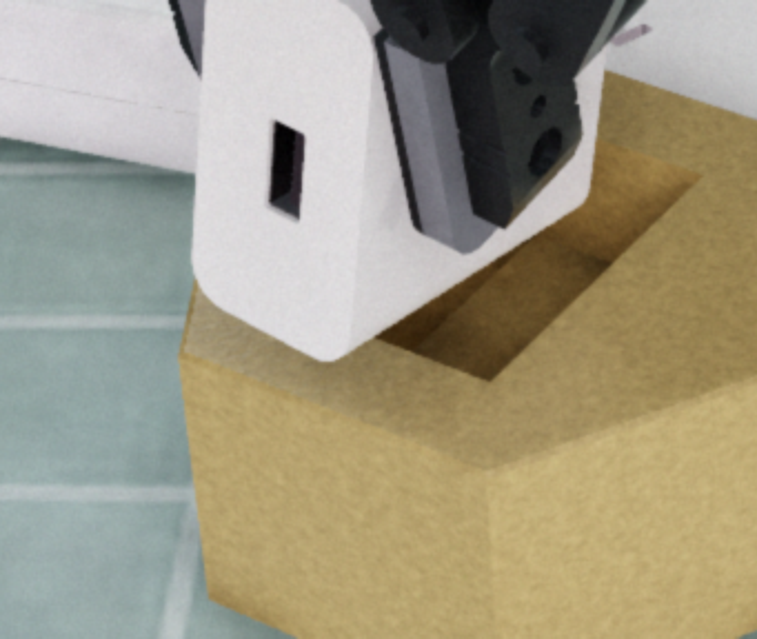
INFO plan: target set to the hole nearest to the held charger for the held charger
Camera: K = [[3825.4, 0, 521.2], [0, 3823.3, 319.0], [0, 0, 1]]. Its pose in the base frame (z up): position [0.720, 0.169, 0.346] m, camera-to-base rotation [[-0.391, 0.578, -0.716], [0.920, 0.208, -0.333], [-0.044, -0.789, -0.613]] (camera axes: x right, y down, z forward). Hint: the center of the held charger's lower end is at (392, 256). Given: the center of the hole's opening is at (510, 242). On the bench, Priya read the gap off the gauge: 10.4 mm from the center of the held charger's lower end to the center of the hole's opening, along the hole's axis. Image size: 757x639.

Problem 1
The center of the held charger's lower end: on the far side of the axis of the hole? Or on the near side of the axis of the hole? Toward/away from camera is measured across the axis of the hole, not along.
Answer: Near side
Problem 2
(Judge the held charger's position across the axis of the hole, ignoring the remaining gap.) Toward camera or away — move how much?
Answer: 15.2 mm away from the camera.
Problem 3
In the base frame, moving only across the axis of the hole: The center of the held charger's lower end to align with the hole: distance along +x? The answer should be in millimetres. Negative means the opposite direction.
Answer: -20.5
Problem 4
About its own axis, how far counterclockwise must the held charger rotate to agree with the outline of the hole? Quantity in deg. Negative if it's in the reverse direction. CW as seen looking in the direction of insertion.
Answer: 4
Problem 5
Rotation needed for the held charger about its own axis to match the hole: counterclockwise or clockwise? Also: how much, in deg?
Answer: 4° counterclockwise
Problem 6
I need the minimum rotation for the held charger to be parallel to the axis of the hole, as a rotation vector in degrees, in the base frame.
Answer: [6, 7, 0]
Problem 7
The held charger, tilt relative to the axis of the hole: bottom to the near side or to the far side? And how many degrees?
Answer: 3° to the near side
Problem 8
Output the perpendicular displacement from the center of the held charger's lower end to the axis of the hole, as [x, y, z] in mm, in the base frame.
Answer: [-20.5, 7.2, 0.0]
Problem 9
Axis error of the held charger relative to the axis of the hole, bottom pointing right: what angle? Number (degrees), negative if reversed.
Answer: -8
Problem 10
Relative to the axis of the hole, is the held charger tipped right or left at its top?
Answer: Right
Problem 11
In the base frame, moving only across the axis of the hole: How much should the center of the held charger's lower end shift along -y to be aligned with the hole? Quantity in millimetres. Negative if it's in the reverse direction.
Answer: -7.2
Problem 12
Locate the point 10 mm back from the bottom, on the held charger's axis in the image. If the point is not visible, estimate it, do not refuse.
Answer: (397, 190)
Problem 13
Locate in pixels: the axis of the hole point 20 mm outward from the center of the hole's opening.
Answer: (503, 119)
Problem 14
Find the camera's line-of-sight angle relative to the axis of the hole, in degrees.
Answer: 53
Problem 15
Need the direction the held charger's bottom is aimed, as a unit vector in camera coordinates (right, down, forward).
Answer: [-0.09, 0.82, 0.56]
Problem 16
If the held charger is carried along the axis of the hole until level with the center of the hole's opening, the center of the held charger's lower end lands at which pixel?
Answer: (397, 320)
